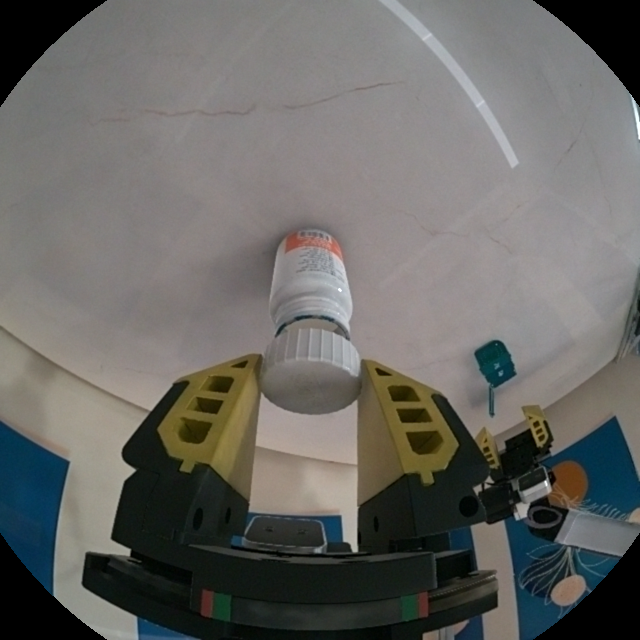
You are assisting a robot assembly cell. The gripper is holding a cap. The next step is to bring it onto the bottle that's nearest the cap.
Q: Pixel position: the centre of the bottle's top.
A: (312, 342)

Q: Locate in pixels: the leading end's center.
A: (311, 362)

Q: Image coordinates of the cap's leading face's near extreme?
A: (310, 327)

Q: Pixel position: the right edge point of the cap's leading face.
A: (359, 363)

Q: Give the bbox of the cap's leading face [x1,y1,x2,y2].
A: [264, 327, 359, 389]

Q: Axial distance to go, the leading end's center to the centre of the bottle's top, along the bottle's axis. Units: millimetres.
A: 12 mm

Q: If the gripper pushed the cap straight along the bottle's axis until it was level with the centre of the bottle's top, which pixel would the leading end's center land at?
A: (310, 342)

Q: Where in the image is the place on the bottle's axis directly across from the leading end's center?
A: (312, 363)

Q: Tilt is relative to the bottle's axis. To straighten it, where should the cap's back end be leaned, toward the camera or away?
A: It should be leaned away from the camera.

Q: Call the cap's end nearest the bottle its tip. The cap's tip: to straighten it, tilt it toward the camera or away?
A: Toward, by 3.9°.

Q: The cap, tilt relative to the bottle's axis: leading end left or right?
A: right

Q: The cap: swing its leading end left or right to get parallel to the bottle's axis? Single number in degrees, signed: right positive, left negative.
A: -4.6
